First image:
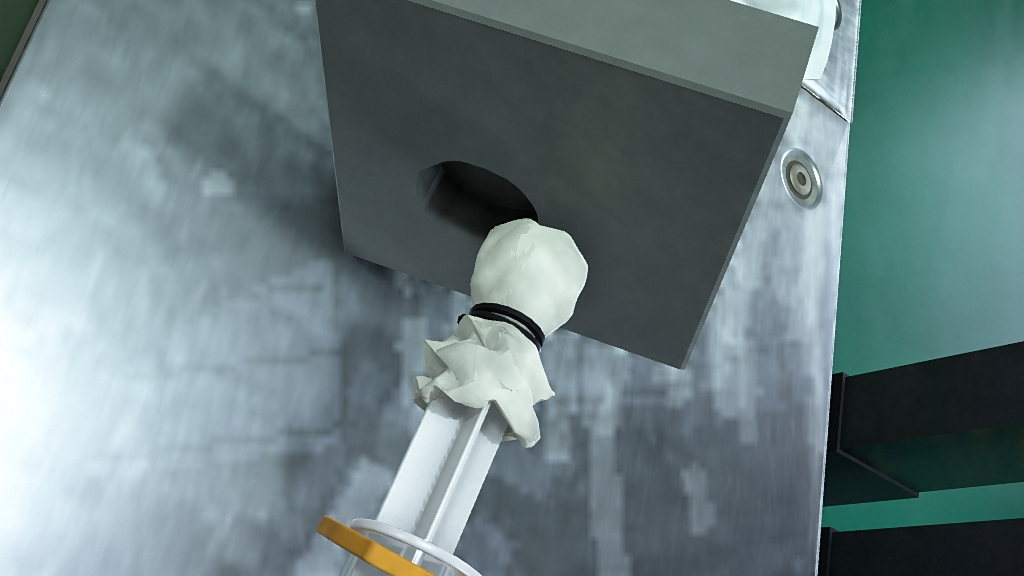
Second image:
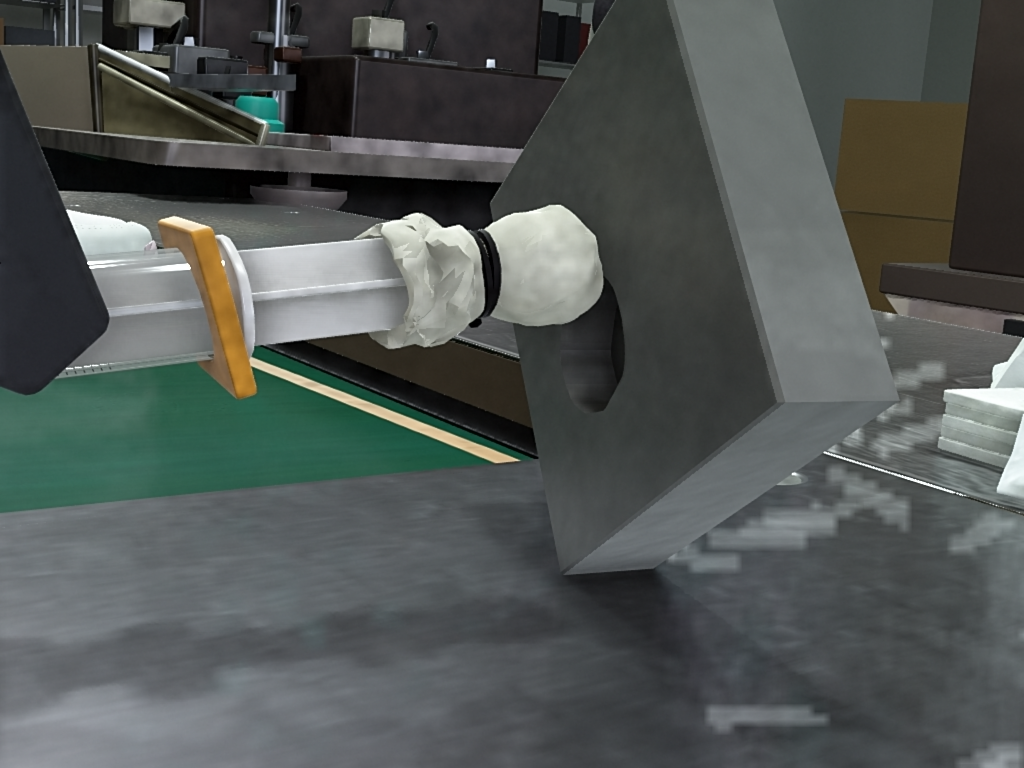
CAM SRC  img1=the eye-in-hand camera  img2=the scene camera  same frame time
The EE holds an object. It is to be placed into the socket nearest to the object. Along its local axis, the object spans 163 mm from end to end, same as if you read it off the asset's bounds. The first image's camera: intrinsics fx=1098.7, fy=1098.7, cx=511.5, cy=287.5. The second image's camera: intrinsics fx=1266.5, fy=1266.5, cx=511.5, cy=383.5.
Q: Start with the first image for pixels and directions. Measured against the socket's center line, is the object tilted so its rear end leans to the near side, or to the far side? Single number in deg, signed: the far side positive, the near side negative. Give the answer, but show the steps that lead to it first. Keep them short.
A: If it were straight, the object would be seen about 56° from end-on
It's seen about 63° from end-on
Its rear end leans 63 - 56 = 7° to the far side, so its leading end points to the near side
Answer: +7

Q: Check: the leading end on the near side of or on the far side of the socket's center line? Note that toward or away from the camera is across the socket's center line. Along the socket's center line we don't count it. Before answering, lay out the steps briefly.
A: The first image: leading end at (549, 236), socket at (477, 208)
The second image: leading end at (591, 263), socket at (590, 344)
Let g be the gap along the axis, d the offset away from the first image's camera, and s the offset to the right in the first image
s ≈ 14.0 mm
In the first image it looks -1.2 mm out along the axis: 0.83 g + 0.56 d - 0.02 s = -1.2
In the second image it looks -13.0 mm across the axis (down is positive): 0.96 d - 0.28 s = -13.0
Solving: g = 5.3 mm, d = -9.5 mm
Answer: near side

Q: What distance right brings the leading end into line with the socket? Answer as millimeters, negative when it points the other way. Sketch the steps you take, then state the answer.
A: Leading end at (549, 236), socket at (477, 208)
Gap along the axis ≈ 5.4 mm
Pushed straight in, it lands at (558, 213)
Its miss has a component of 76.4 px right
Scale that way ≈ 5.47 px/mm
Offset = 76.4 / 5.47 = 14.0 mm
Answer: -14.0
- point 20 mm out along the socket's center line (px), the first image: (436, 292)
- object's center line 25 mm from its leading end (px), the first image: (495, 358)
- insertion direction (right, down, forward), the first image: [0.34, -0.79, 0.51]
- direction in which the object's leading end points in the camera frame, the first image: [0.37, -0.84, 0.40]
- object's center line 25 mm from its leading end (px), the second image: (449, 278)
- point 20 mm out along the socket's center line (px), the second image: (482, 343)
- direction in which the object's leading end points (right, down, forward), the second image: [0.90, -0.13, 0.41]
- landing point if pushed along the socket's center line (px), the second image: (620, 264)

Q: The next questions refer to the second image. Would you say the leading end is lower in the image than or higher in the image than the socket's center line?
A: higher

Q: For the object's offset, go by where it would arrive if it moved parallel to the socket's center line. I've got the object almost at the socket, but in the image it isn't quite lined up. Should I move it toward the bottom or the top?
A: bottom

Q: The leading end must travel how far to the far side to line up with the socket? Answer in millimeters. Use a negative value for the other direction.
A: +10.3

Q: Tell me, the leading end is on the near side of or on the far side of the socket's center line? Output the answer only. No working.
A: near side

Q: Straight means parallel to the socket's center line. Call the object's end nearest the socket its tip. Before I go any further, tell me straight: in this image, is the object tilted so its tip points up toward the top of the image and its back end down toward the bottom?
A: Yes

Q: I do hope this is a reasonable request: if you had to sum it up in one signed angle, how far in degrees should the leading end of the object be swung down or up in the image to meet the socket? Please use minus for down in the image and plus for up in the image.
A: -7°
